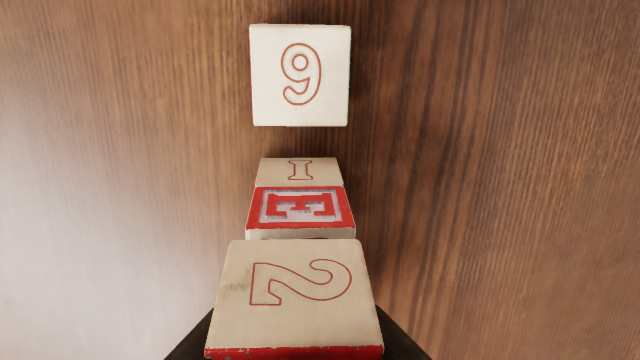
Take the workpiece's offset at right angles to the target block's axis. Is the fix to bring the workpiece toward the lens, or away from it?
Away from the lens, 4.6 mm.
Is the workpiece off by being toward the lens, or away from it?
Toward the lens, 4.6 mm.
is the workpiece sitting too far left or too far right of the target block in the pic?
too far left
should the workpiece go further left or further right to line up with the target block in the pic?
further right
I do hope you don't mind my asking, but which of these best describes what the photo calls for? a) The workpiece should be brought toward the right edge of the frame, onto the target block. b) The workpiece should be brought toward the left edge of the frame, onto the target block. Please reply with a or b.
a
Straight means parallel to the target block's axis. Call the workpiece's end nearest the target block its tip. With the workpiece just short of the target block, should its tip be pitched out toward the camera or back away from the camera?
Back away from the camera
